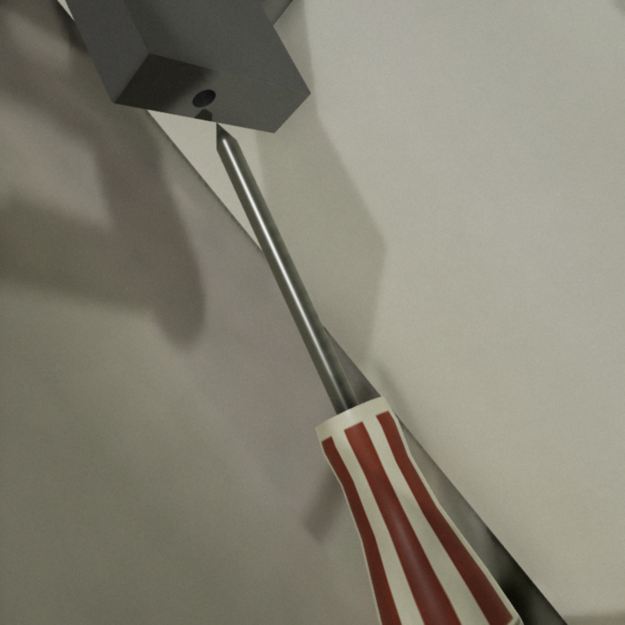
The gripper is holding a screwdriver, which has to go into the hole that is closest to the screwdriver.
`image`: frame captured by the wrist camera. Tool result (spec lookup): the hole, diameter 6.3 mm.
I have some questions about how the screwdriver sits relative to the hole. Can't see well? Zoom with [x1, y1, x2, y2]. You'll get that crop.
[100, 50, 260, 210]
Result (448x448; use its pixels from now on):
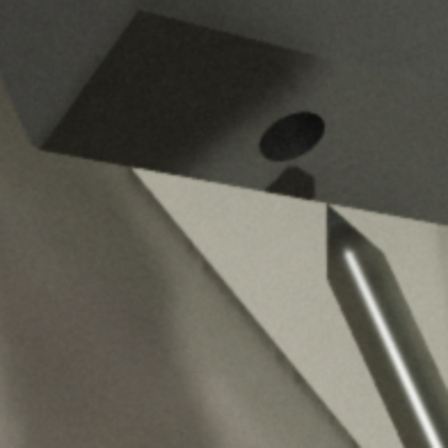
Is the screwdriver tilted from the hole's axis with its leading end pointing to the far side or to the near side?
near side
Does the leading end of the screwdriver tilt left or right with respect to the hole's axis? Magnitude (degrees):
right, 2.2°
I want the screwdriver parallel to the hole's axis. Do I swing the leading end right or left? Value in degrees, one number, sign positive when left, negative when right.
2.2
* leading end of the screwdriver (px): [326, 202]
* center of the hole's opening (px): [292, 137]
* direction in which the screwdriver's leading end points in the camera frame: [-0.41, -0.89, 0.22]
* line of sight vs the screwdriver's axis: 61.3°
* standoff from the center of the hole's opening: 7.5 mm
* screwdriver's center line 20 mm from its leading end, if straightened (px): [417, 382]
